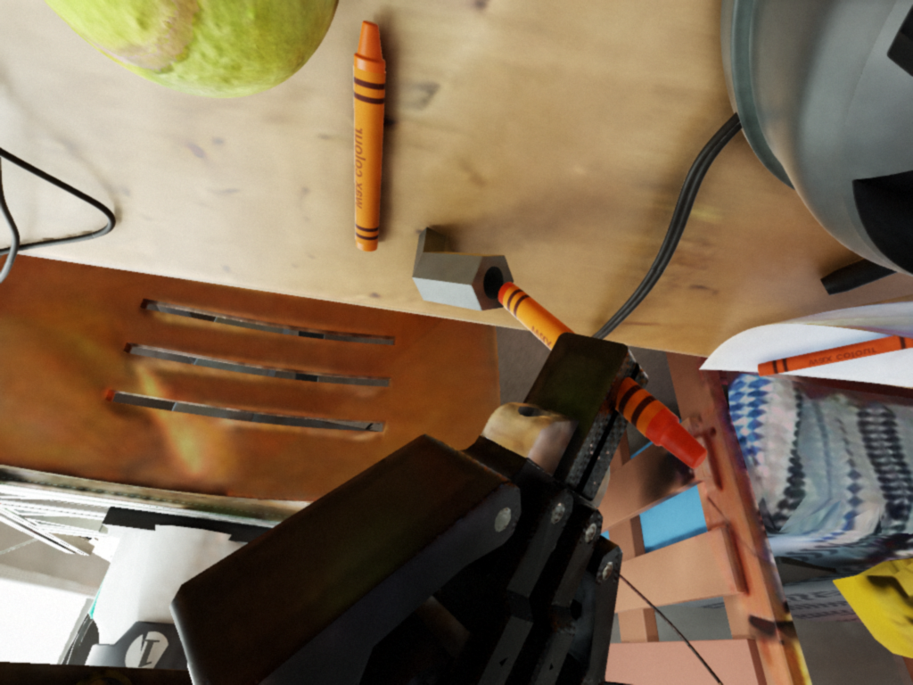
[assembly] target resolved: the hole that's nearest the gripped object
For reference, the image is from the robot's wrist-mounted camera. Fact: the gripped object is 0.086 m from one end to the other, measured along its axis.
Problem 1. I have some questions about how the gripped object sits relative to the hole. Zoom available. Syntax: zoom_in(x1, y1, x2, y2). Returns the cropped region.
zoom_in(450, 230, 580, 360)
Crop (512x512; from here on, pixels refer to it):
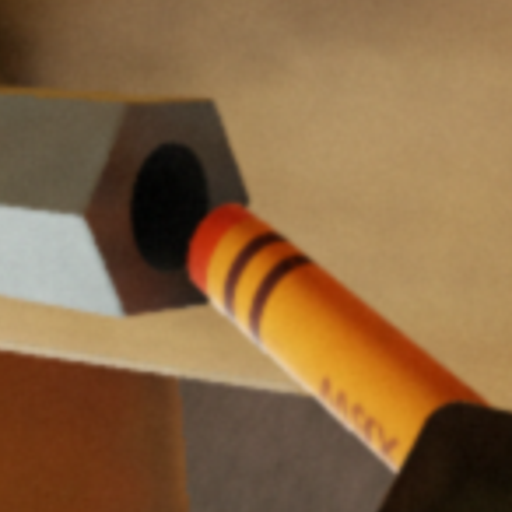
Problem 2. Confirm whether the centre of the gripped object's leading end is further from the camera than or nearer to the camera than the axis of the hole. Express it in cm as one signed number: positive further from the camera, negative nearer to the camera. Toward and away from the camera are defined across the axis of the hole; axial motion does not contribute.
0.3
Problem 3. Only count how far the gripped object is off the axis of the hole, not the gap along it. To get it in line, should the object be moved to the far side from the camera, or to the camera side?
To the camera side, 3 mm.
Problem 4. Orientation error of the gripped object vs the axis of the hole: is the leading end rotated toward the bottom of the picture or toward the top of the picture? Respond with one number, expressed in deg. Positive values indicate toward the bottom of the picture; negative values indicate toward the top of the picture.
-20.2
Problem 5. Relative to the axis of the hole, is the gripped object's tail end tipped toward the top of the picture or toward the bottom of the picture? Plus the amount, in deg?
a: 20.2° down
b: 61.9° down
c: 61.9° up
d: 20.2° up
a
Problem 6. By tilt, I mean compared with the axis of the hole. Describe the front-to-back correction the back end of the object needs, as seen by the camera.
Leaning away from the camera
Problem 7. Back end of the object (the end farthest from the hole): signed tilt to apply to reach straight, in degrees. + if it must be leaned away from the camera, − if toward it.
12.9°
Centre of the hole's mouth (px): (170, 207)
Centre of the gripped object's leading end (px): (217, 244)
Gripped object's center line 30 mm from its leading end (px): (403, 404)
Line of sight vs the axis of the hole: 46.5°
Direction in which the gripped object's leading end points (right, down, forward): [-0.41, -0.51, 0.76]
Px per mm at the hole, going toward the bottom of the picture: 11.0
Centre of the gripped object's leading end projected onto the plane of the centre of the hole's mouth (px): (191, 240)
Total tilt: 23.8°
